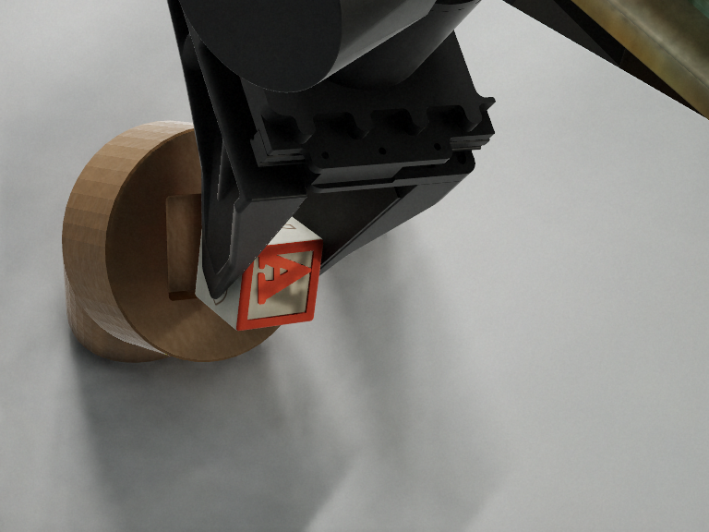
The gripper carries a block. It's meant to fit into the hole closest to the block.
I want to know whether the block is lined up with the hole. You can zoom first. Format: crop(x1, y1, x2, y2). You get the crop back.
crop(120, 150, 310, 340)
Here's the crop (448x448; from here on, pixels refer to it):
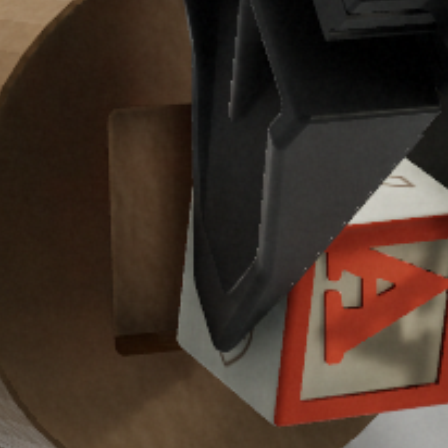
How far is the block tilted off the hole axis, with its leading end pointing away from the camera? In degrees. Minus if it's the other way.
-4
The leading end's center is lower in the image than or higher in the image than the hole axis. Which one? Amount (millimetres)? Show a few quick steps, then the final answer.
Leading end at (274, 238), hole at (220, 223)
Gap along the axis ≈ 15.6 mm
Pushed straight in, it lands at (222, 227)
Its miss has a component of 2.6 px down in the image
Scale that way ≈ 6.81 px/mm
Offset = 2.6 / 6.81 = 0.4 mm
Final answer: Lower, 0.4 mm
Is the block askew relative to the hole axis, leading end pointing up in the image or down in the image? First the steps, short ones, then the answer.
Leading end at (274, 238)
30 mm back along its center line: (377, 321)
If it were straight, that would be at (382, 260)
The difference has a component of 60.6 px down in the image
At about 7.19 px/mm, that's 60.6 / 7.19 = 8.4 mm
Its rear end leans asin(8.4 / 30) = 16° that way, so its leading end points up in the image
Final answer: Up
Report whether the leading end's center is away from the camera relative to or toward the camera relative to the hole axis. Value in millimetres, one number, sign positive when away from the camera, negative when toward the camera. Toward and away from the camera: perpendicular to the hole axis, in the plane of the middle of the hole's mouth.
0.4
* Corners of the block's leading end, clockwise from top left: (192, 150), (376, 130), (354, 322), (172, 345)
